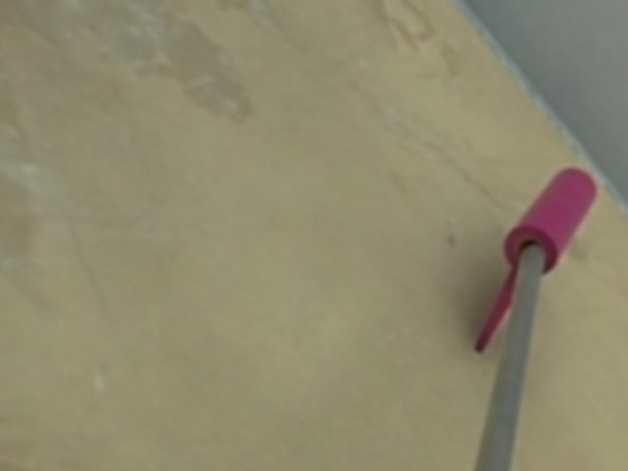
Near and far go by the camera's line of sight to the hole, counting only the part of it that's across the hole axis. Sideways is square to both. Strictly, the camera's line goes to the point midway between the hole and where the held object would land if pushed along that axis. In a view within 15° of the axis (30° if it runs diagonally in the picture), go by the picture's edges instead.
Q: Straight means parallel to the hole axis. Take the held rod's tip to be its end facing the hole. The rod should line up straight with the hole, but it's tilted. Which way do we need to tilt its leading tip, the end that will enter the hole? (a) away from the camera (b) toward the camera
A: b
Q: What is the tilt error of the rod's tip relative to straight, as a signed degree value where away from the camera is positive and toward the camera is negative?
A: +8°
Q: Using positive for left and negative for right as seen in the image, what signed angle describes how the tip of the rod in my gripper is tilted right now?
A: 10°
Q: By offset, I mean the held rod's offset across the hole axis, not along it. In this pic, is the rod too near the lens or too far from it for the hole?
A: Too near
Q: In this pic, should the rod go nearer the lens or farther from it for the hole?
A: Farther
